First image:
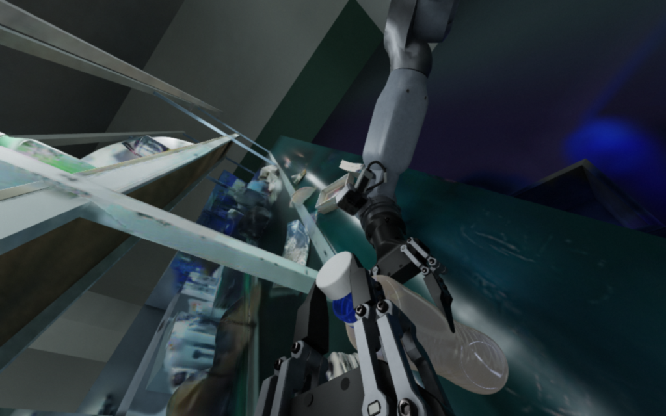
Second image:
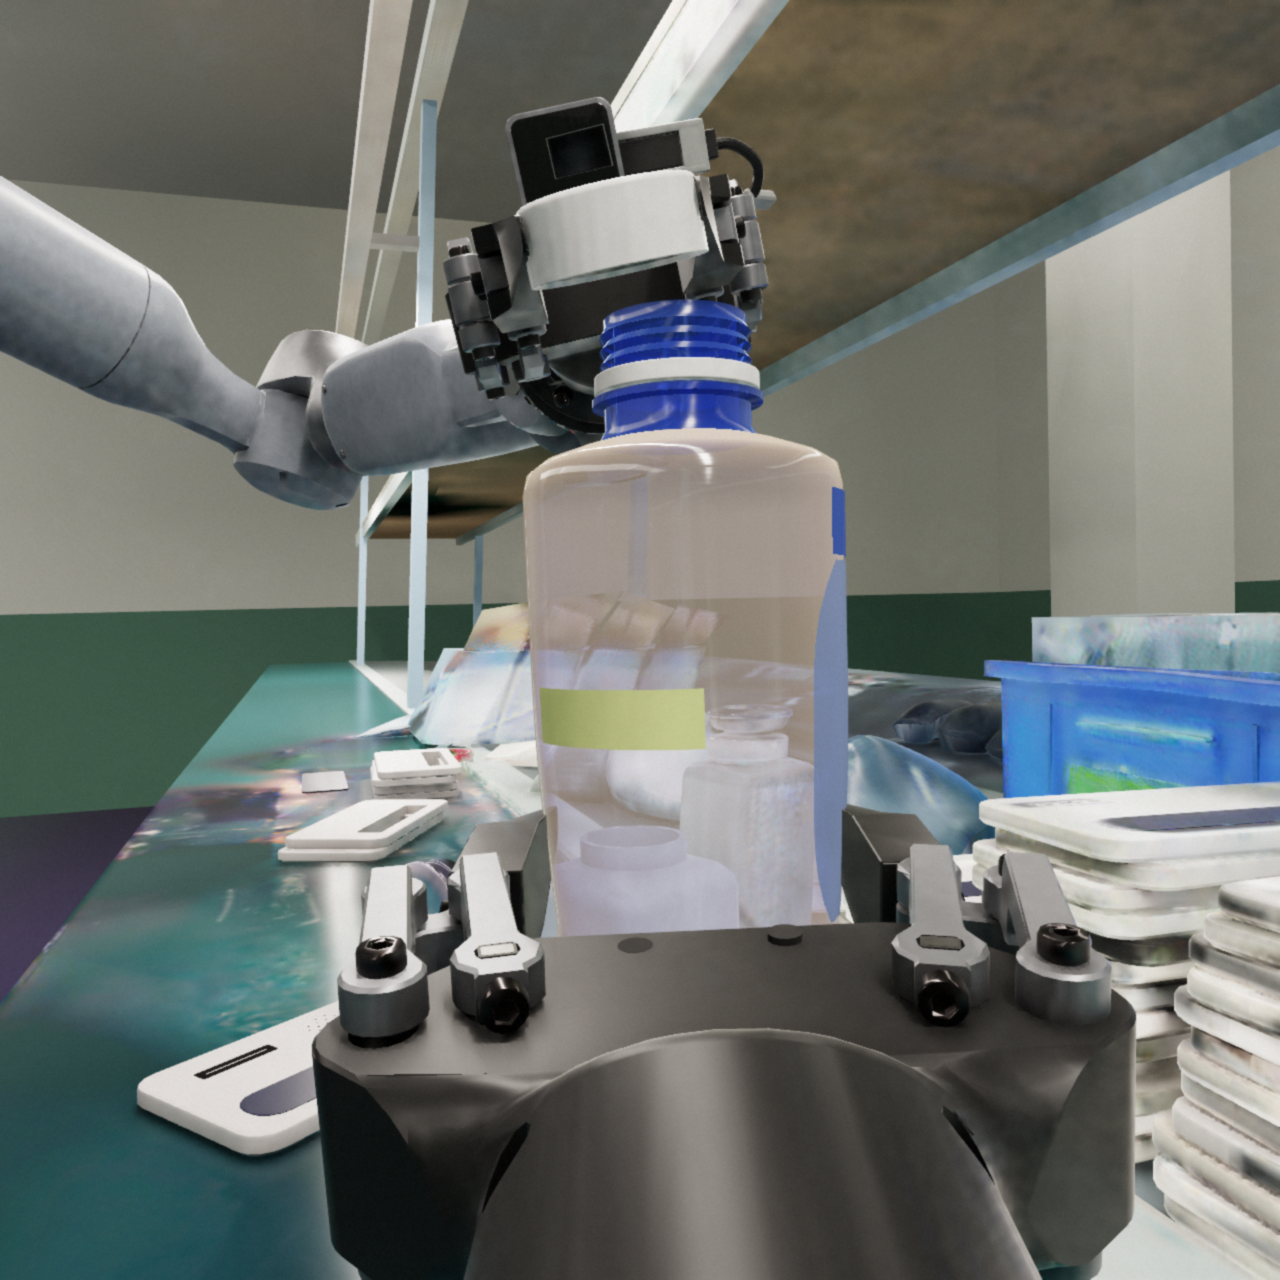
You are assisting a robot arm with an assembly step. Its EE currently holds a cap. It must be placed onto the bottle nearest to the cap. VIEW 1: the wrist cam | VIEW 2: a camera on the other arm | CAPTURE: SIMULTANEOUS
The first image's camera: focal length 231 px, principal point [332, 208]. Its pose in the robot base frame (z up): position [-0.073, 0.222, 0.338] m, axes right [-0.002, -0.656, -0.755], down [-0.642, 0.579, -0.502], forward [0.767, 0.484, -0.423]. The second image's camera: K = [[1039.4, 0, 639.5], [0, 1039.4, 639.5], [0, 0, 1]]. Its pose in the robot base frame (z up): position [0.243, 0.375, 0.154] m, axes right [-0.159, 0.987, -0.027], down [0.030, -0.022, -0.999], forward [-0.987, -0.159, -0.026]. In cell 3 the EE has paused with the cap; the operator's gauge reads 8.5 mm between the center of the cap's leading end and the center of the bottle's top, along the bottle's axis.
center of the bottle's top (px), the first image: [344, 298]
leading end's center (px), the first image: [344, 280]
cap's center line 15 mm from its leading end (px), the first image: [333, 267]
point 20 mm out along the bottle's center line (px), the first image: [325, 289]
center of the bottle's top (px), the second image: [674, 320]
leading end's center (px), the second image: [620, 271]
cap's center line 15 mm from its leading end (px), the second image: [604, 193]
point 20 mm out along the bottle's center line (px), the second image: [672, 224]
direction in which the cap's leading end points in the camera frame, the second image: [0.20, 0.94, 0.29]
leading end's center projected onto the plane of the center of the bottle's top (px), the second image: [621, 312]
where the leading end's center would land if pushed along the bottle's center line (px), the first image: [352, 284]

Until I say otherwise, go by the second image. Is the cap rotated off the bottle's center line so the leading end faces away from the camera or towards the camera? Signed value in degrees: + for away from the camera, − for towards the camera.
15.6

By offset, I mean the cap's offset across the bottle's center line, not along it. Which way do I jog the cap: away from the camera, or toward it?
away

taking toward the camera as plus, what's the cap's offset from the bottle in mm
+6.6 mm

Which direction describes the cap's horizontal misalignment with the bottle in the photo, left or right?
Left

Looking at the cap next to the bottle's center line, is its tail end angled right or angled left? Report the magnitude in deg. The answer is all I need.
left, 10.0°

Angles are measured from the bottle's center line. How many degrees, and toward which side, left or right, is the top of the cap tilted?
10.0 degrees, left
